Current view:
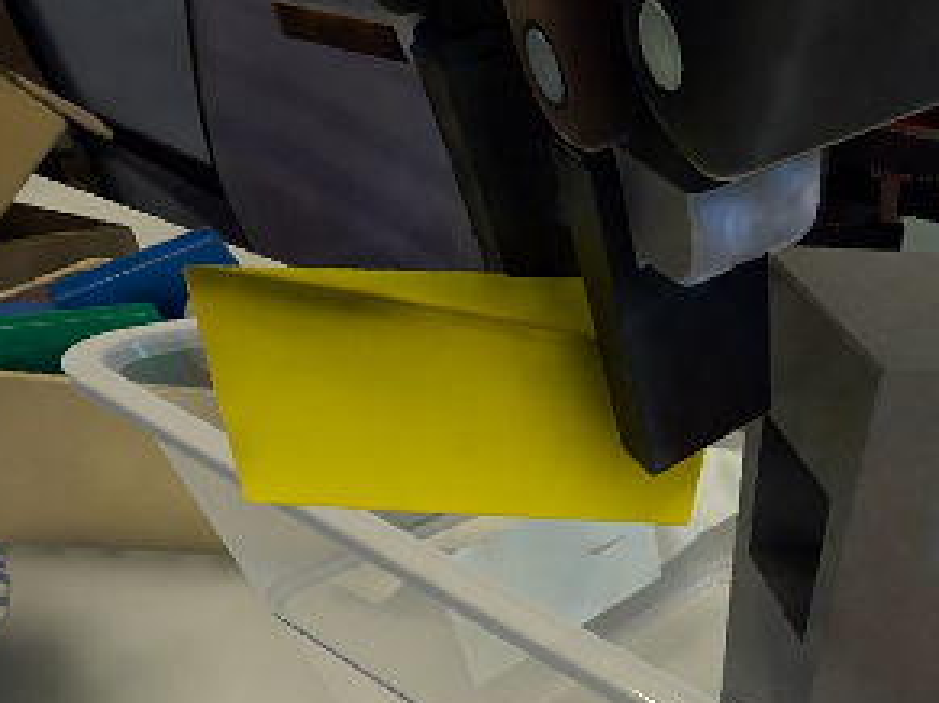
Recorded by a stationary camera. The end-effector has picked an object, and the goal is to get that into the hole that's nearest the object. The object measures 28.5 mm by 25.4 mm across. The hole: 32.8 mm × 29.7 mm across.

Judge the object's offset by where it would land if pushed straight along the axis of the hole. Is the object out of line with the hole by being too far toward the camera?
Yes

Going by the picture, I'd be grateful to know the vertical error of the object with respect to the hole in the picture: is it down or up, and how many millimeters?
Up, 22 mm

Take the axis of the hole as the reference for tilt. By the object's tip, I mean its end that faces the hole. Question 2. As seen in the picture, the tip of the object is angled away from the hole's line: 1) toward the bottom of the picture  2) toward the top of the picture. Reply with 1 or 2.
1

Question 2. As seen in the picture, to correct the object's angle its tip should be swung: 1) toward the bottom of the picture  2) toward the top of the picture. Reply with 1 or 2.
2
